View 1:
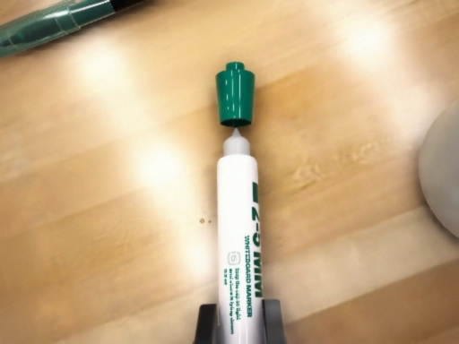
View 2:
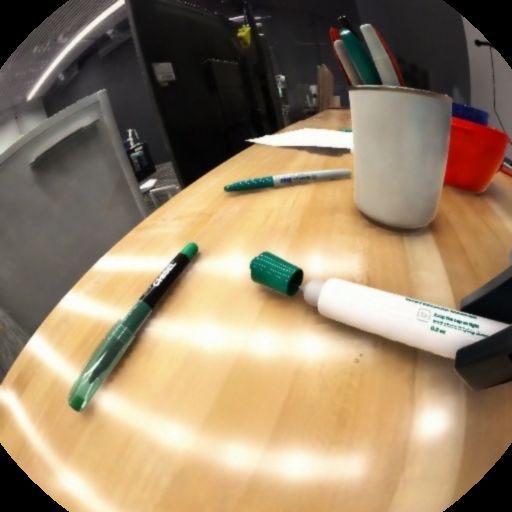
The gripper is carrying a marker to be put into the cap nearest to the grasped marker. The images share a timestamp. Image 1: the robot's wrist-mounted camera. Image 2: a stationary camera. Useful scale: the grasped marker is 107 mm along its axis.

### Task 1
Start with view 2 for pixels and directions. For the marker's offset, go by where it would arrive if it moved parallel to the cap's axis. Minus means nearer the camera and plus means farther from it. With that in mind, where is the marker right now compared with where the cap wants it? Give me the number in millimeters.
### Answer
+1.4 mm
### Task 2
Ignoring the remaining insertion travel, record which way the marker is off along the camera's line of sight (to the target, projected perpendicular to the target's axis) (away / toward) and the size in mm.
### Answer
Away, 1.4 mm
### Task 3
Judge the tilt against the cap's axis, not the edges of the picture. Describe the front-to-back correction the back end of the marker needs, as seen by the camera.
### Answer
Leaning away from the camera
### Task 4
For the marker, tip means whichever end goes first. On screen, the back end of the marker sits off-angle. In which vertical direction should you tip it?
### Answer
Down
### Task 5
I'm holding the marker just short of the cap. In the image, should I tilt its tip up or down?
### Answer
Up
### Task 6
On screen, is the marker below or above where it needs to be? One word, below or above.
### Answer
below
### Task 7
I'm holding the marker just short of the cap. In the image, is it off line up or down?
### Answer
down
